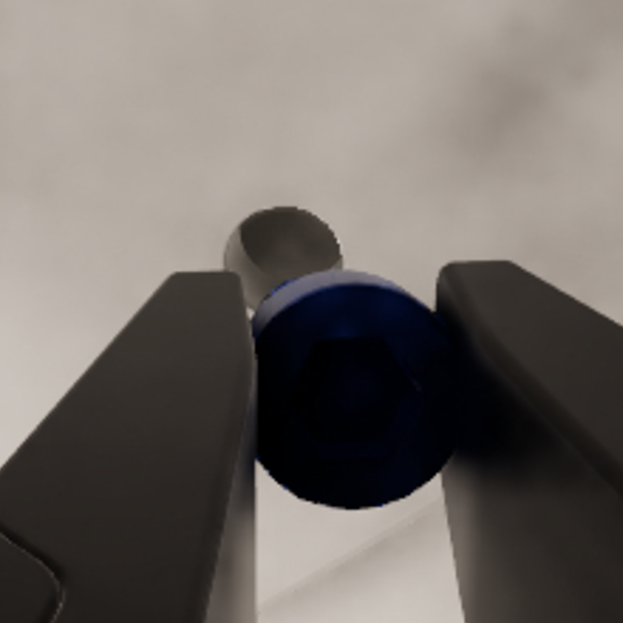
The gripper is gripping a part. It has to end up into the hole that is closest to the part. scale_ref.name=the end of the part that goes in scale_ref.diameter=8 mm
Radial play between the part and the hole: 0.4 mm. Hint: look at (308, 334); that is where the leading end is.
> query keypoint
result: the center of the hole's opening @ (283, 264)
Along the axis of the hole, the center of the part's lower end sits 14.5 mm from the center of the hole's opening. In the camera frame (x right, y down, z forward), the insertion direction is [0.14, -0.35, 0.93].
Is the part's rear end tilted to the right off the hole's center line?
Yes
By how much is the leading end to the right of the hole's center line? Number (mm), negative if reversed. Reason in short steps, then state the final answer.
Leading end at (308, 334), hole at (283, 264)
Gap along the axis ≈ 14.5 mm
Pushed straight in, it lands at (323, 270)
Its miss has a component of 39.6 px to the right
Scale that way ≈ 13.18 px/mm
Offset = 39.6 / 13.18 = 3.0 mm
Answer: 3.0
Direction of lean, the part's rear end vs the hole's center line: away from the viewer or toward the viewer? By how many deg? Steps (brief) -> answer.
Leading end at (308, 334)
20 mm back along its center line: (339, 376)
If it were straight, that would be at (282, 448)
The difference has a component of 79.0 px toward the viewer
At about 15.78 px/mm, that's 79.0 / 15.78 = 5.0 mm
Its rear end leans asin(5.0 / 20) = 14° that way, so its leading end points away from the viewer
Answer: 14° toward
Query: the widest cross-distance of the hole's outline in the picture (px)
117
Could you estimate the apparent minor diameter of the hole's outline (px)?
111
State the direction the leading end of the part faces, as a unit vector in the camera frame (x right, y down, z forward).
[-0.02, -0.14, 0.99]
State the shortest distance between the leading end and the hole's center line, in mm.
3.0
